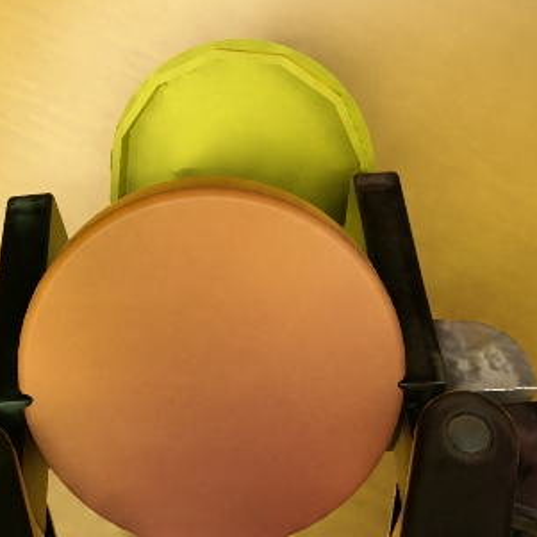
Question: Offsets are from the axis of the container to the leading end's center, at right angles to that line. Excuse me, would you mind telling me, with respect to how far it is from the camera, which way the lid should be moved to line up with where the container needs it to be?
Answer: Nearer the camera

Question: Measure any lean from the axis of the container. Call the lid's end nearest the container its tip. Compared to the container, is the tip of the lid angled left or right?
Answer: Left.

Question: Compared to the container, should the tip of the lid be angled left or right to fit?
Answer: Right.
